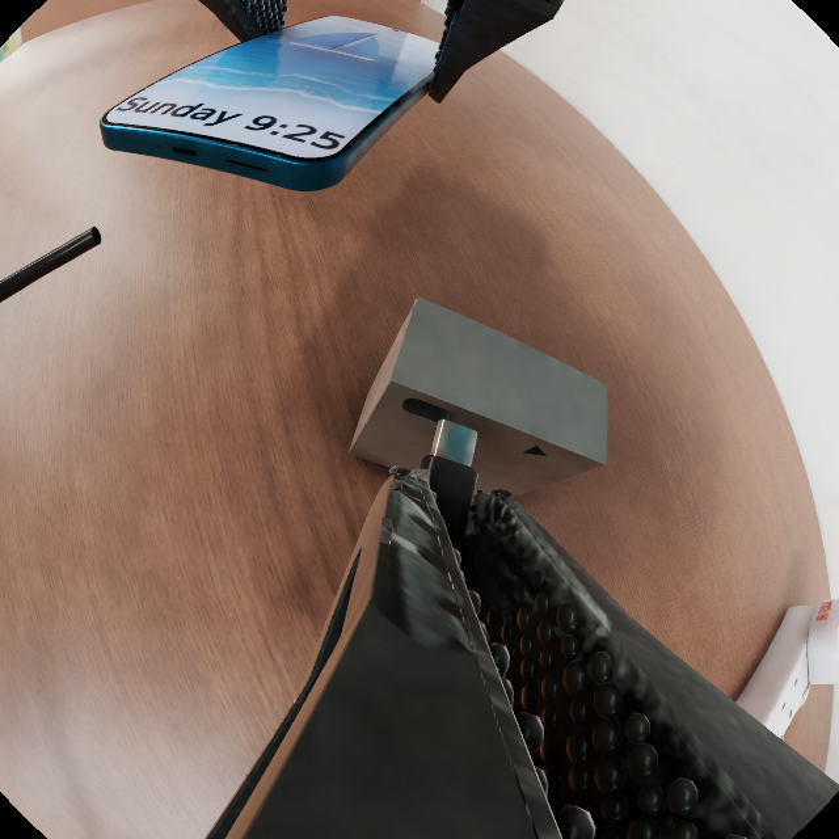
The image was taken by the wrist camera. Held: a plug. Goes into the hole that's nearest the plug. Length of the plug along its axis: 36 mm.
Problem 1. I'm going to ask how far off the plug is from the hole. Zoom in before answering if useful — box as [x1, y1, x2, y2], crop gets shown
[390, 380, 600, 590]
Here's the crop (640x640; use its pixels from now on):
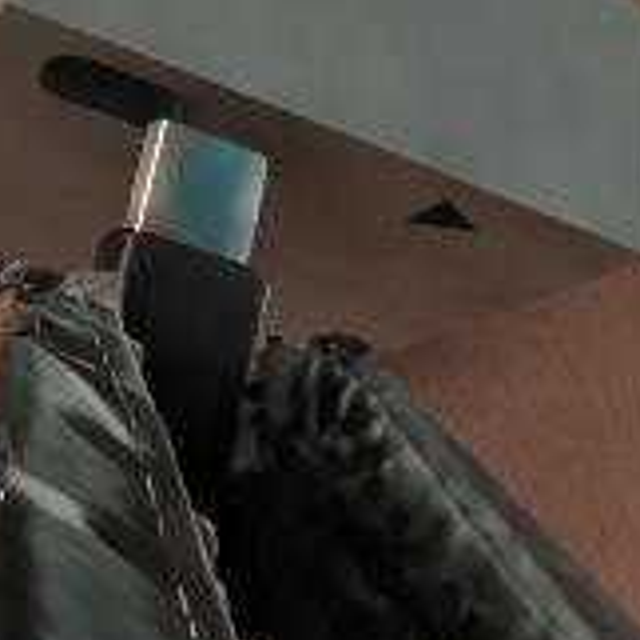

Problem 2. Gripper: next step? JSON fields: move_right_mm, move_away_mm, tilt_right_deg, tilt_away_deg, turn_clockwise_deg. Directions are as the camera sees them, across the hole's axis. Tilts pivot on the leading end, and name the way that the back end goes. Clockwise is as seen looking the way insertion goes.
{"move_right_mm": -6.3, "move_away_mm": 3.4, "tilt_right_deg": 0, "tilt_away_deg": -2, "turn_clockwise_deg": 0}

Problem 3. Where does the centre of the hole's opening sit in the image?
(122, 96)

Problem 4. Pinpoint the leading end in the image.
(209, 141)

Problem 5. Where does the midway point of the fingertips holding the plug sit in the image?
(169, 389)

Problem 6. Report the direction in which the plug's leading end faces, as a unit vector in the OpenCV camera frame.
[0.24, -0.89, 0.38]

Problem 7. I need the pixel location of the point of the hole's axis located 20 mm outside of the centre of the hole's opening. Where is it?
(51, 378)

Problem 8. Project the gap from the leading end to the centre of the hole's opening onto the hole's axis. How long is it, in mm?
3 mm

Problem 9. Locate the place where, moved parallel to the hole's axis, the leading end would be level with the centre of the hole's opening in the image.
(219, 95)

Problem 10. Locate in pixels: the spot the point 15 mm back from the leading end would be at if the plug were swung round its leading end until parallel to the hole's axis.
(160, 365)
